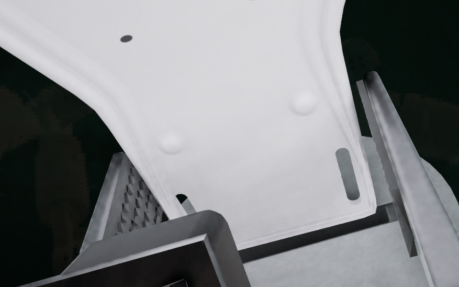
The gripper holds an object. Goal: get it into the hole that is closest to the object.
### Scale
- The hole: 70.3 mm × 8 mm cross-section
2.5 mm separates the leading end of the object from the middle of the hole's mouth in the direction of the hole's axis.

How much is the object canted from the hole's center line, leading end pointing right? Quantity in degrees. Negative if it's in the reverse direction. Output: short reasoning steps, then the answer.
Leading end at (285, 232)
50 mm back along its center line: (235, 122)
If it were straight, that would be at (234, 122)
The difference has a component of 1.3 px right
At about 3.34 px/mm, that's 1.3 / 3.34 = 0.4 mm
Its back end leans asin(0.4 / 50) = 0° that way
Answer: 0
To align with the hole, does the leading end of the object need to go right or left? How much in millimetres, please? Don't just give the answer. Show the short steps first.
Leading end at (285, 232), hole at (290, 241)
Gap along the axis ≈ 2.5 mm
Pushed straight in, it lands at (287, 237)
Its miss has a component of 1.4 px left
Scale that way ≈ 2.85 px/mm
Offset = 1.4 / 2.85 = 0.5 mm
Answer: 0.5 mm right
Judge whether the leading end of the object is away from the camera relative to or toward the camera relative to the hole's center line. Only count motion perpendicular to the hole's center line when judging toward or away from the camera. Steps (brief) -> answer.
Leading end at (285, 232), hole at (290, 241)
Gap along the axis ≈ 2.5 mm
Pushed straight in, it lands at (287, 237)
Its miss has a component of 4.8 px away from the camera
Scale that way ≈ 2.04 px/mm
Offset = 4.8 / 2.04 = 2.4 mm
Answer: Away
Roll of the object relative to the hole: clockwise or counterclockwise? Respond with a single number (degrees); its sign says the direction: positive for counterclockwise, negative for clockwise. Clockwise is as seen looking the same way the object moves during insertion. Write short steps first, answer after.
Across its leading end, its midline runs from (199, 255) to (375, 209)
Matched to the hole, that would run from (199, 256) to (374, 207)
So it's rolled about 1° clockwise
Answer: -1
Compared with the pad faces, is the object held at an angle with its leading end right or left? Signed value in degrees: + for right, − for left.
-1
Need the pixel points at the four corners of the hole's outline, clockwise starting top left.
(197, 259), (385, 205), (391, 221), (196, 276)
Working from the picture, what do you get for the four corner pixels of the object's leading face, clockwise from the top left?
(200, 248), (373, 202), (377, 215), (199, 262)
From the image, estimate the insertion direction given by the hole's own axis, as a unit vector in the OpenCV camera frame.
[0.33, 0.74, 0.59]
